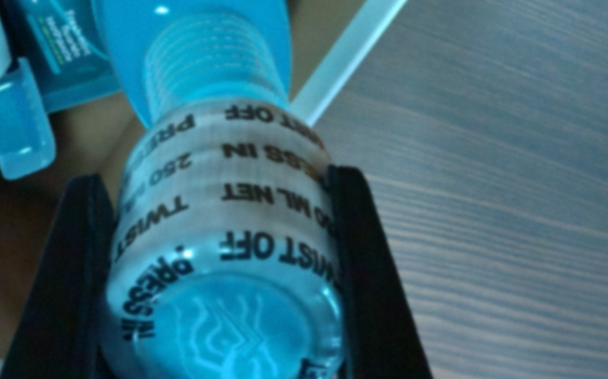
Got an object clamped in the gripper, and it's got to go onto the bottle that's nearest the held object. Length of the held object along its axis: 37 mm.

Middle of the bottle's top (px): (227, 139)
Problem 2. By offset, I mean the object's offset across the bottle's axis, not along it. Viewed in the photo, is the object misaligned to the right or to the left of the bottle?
Left
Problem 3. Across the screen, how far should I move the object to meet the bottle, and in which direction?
1.3 mm to the right
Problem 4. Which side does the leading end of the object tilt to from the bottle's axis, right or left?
Right
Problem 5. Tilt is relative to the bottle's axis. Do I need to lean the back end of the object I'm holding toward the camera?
No.
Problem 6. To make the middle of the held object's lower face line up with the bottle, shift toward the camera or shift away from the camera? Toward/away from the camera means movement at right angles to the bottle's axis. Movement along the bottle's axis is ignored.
Away
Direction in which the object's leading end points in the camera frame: [-0.03, -0.53, 0.85]
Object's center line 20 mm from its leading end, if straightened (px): (253, 265)
